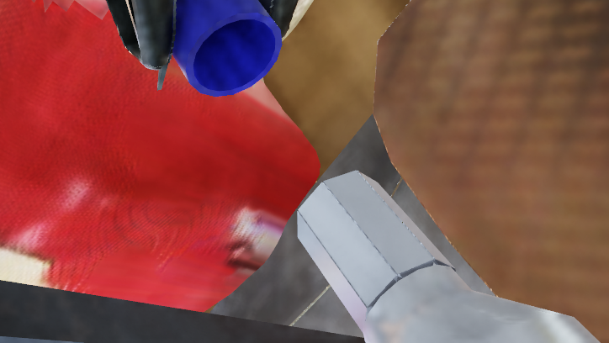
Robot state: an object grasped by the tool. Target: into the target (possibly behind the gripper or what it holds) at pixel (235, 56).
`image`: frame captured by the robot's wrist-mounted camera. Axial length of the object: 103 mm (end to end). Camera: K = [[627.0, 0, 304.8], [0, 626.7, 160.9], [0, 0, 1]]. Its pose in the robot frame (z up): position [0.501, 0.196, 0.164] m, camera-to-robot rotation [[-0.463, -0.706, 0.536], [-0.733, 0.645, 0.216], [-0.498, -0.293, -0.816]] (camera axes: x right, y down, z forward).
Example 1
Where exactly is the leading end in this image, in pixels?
(337, 209)
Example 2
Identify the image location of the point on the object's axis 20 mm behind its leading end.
(419, 311)
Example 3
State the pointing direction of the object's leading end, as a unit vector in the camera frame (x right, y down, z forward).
[-0.45, -0.56, 0.69]
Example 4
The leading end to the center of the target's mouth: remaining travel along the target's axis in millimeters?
34.2 mm
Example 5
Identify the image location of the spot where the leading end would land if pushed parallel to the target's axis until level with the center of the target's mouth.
(235, 57)
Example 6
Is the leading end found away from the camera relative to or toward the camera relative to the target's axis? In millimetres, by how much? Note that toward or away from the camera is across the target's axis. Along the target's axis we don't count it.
away, 0.3 mm
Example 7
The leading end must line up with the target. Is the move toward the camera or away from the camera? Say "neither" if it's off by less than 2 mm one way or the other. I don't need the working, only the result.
neither
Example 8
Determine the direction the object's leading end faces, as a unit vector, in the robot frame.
[0.98, 0.12, -0.17]
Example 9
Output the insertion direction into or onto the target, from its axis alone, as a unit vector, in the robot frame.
[1.00, 0.00, 0.04]
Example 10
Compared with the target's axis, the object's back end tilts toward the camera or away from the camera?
toward
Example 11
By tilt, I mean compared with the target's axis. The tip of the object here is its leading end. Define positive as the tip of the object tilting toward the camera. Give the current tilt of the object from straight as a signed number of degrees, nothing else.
-14
